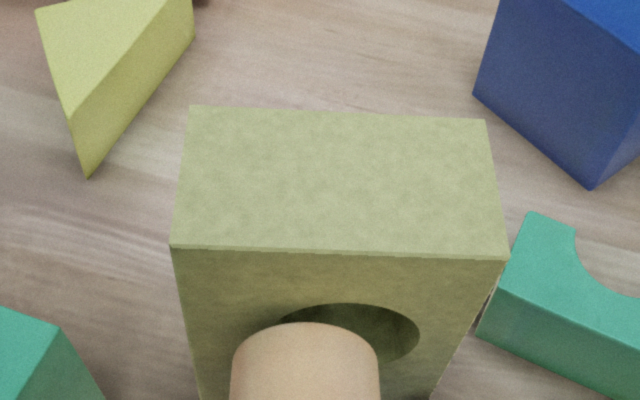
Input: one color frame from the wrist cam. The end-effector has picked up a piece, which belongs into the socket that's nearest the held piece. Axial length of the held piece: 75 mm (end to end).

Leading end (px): (304, 363)
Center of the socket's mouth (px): (342, 339)
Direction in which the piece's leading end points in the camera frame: [0.00, -0.71, 0.70]
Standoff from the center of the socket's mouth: 7.0 mm
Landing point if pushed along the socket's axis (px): (304, 339)
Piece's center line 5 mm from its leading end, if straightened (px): (304, 381)
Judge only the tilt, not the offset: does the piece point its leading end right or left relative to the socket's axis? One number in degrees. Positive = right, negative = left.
0
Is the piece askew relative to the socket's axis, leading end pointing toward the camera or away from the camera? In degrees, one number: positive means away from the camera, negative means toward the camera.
9
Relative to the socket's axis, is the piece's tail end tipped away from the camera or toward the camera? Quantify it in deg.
9° toward
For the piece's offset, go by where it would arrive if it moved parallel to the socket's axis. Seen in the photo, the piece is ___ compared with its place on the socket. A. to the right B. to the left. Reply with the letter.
B
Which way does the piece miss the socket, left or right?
left
